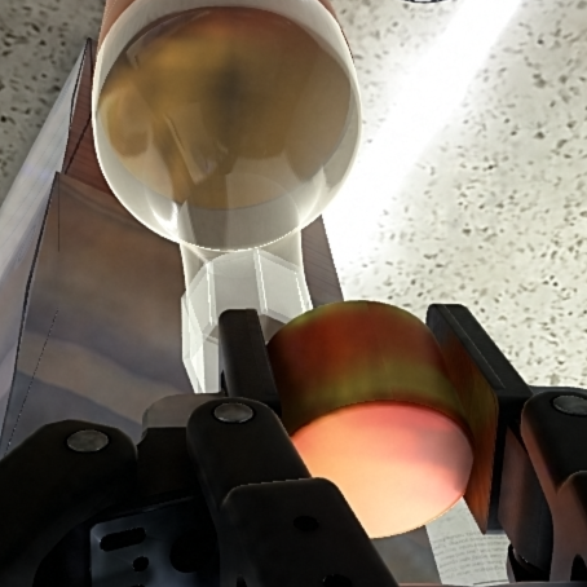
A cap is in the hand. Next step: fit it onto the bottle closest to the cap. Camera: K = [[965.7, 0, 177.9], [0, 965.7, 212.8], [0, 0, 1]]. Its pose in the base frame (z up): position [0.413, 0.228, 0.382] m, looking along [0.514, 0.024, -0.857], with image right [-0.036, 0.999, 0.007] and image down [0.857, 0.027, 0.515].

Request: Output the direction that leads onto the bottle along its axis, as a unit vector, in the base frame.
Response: [0.00, 0.00, -1.00]
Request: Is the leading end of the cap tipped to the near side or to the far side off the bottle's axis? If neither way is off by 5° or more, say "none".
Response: none
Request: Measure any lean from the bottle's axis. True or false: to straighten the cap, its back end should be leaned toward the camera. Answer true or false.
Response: true
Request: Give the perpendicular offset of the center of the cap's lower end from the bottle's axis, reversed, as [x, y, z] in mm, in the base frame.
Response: [7.1, -14.4, 0.0]
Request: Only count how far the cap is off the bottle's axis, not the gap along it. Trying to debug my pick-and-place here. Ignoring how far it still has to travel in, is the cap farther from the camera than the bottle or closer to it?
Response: Closer
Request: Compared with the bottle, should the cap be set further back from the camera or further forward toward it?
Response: Further back
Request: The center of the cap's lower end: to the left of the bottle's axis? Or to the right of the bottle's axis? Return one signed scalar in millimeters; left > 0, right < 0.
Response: -16
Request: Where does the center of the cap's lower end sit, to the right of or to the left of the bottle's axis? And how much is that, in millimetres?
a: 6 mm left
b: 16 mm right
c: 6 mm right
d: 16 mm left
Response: b
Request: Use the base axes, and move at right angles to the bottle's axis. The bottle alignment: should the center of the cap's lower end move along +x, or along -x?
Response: +x
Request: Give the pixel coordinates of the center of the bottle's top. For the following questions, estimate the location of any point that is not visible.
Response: (254, 365)
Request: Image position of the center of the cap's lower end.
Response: (347, 367)
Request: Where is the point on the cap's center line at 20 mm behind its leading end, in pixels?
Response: (369, 461)
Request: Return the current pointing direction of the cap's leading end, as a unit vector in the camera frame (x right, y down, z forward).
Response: [-0.02, -0.57, 0.82]
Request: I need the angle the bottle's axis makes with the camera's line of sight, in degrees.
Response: 40°
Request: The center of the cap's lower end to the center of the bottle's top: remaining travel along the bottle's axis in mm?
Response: 9 mm
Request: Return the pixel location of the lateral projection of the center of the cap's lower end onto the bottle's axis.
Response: (258, 398)
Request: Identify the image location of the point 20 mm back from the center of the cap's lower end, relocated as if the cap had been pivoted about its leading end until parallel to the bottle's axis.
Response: (368, 455)
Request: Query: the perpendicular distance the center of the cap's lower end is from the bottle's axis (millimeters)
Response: 16 mm
